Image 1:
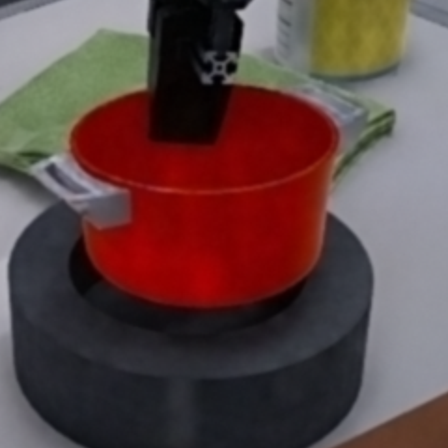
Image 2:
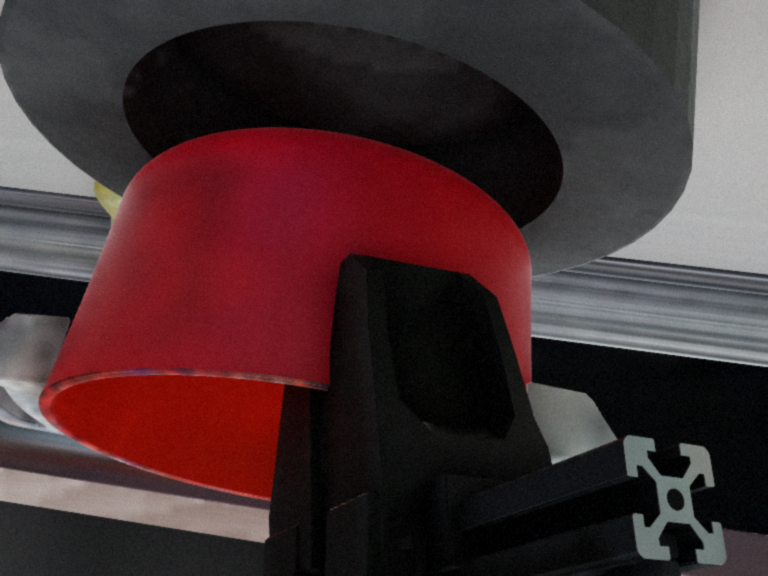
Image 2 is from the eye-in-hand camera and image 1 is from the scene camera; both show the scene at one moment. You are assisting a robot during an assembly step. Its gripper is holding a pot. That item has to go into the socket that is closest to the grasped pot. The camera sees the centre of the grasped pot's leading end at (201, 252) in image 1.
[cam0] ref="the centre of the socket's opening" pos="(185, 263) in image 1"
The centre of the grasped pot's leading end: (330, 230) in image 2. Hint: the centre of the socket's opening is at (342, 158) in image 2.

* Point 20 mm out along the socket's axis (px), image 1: (186, 217)
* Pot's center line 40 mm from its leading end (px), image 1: (201, 151)
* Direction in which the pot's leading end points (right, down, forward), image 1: [0.11, 0.87, 0.48]
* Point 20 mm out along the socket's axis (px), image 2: (324, 252)
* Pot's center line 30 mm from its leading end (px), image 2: (305, 370)
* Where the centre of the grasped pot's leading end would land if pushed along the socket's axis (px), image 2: (340, 182)
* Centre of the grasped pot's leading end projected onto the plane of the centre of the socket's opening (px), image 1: (200, 277)

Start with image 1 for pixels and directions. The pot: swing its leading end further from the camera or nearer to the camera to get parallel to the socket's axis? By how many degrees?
Further, 4°

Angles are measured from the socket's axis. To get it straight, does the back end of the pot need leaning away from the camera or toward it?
Toward the camera

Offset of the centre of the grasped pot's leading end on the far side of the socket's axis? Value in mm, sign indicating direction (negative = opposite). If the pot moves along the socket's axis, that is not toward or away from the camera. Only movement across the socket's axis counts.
-9.0

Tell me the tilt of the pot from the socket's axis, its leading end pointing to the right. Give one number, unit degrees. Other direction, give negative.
1

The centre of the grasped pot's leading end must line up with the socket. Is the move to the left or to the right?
Left

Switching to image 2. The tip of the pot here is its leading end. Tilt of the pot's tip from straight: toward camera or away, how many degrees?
Away, 4°

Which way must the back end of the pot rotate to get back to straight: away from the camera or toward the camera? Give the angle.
Away from the camera, 4°
